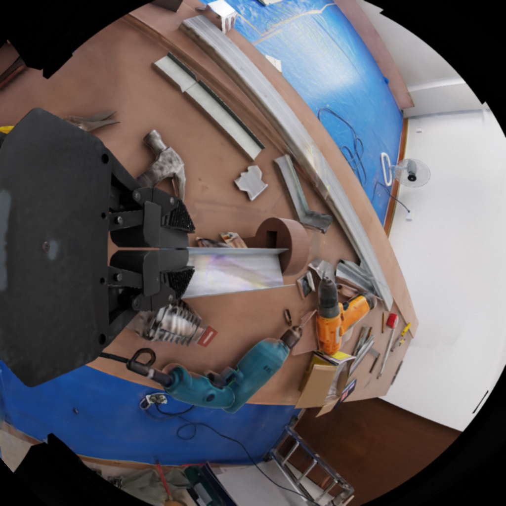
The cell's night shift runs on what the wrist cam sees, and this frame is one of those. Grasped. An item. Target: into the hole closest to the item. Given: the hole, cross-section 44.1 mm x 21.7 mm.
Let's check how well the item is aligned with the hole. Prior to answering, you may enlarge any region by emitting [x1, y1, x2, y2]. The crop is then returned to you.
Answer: [170, 210, 340, 380]
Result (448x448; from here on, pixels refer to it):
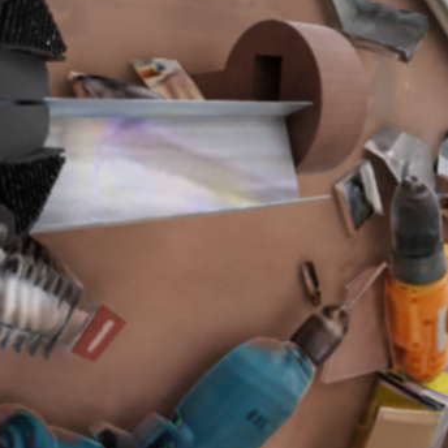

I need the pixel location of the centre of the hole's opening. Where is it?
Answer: [265, 98]

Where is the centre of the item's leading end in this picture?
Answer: [306, 154]

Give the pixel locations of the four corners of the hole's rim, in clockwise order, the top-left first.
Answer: [254, 54], [282, 55], [276, 145], [248, 139]

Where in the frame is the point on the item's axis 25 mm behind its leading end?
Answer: [264, 156]

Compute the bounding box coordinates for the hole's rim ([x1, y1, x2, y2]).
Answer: [248, 54, 282, 145]

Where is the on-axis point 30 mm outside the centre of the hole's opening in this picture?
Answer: [216, 98]

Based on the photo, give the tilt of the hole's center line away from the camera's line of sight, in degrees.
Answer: 50°

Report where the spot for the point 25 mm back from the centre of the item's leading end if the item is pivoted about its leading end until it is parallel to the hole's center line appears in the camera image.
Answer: [264, 157]

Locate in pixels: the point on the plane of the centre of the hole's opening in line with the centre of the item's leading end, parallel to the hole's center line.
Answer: [309, 154]

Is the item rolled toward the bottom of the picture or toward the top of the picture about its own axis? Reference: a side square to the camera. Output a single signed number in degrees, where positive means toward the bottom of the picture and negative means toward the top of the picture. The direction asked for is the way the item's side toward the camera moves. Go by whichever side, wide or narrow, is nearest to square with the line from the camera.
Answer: -11

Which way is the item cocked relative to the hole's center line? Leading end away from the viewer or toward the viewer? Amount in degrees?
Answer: 0°

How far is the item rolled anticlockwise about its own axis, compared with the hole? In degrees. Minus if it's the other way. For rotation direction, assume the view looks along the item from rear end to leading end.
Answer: 23

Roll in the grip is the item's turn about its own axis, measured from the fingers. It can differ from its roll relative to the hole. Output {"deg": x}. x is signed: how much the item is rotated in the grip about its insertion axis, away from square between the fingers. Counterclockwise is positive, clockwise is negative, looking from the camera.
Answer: {"deg": 17}

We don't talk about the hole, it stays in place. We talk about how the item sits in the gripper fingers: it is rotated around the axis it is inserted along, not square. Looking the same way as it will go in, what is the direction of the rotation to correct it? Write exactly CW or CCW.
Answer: CW

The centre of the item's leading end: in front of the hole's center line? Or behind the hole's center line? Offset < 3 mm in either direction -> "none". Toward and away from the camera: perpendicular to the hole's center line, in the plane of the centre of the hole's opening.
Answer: in front

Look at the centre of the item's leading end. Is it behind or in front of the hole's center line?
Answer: in front

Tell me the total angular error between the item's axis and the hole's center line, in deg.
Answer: 0°
